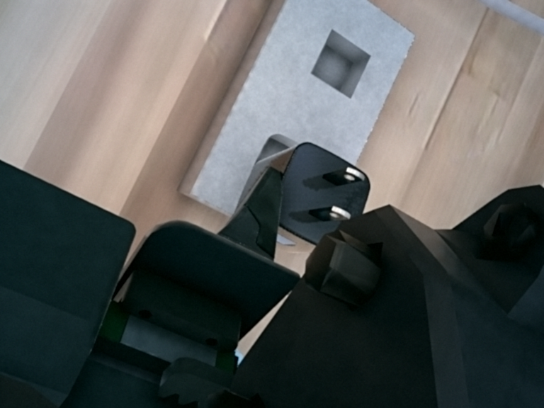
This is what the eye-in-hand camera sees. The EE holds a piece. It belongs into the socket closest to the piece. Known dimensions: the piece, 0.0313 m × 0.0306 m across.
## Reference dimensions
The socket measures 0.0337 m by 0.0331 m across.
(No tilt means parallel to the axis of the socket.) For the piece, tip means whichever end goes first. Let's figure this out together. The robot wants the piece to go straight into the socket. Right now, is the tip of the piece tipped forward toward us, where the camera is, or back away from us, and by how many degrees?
Forward toward us, 2 degrees.
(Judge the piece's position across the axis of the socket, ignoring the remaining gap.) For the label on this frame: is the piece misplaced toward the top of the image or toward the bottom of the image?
Bottom
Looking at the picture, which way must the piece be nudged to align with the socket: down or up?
Up
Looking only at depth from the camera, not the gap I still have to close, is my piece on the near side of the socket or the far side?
It's on the near side.
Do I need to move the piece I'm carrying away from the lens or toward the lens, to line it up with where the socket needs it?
I need to move it away from the lens.
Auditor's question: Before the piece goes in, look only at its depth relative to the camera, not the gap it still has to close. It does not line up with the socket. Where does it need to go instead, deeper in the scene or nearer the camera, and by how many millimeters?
Deeper in the scene, 14.8 mm
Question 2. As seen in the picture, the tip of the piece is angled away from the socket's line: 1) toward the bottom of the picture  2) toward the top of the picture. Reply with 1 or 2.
1
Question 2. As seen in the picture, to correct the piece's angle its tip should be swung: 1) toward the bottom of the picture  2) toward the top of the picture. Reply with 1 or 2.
2
